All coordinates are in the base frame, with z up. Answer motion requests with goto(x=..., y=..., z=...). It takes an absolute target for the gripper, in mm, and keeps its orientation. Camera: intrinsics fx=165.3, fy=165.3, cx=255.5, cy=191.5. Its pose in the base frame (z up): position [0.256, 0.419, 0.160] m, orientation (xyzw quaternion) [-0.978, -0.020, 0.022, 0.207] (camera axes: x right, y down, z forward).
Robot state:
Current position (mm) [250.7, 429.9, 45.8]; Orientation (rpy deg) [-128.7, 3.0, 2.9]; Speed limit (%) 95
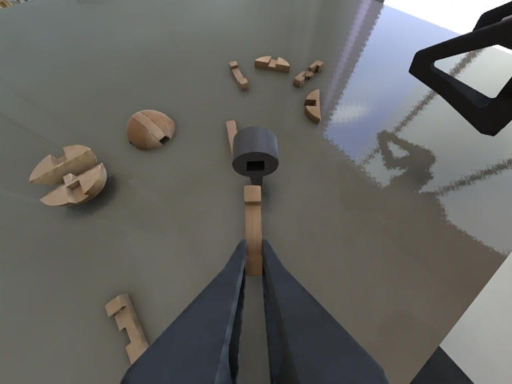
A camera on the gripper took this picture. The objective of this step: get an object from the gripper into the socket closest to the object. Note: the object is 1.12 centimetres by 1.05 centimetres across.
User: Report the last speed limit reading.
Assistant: 95%
